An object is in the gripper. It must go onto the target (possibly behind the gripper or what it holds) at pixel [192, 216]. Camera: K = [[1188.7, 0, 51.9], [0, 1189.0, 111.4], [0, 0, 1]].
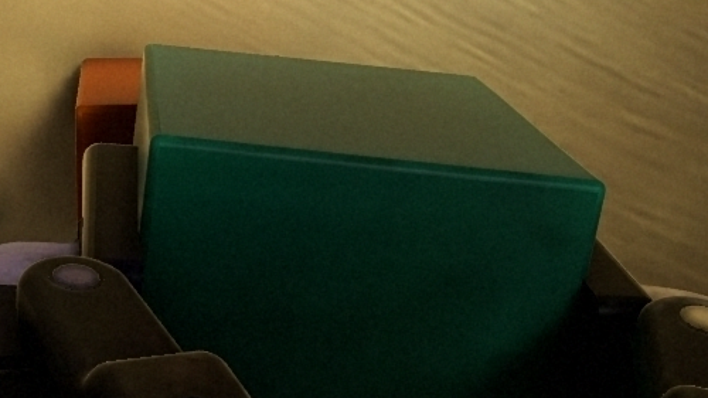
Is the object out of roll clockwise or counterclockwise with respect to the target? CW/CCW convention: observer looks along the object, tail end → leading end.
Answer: clockwise
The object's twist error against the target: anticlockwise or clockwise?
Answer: The twist error is clockwise.
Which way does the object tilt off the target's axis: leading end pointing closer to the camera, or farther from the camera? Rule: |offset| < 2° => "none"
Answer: none
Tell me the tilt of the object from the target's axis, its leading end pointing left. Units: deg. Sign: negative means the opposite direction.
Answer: 0
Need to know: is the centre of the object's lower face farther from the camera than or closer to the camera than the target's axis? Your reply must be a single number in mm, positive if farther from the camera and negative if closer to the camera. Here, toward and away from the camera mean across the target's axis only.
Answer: -1.1
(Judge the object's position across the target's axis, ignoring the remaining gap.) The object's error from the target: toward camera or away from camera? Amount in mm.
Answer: Toward camera, 1.1 mm.
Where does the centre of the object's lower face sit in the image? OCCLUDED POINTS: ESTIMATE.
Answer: (287,216)
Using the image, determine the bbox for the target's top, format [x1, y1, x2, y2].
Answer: [73, 101, 313, 324]
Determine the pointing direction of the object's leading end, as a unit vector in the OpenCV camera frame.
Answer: [0.05, -0.26, 0.97]
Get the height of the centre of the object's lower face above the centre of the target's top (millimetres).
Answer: 14.4
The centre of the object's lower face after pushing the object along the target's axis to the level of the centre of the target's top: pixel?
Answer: (276,188)
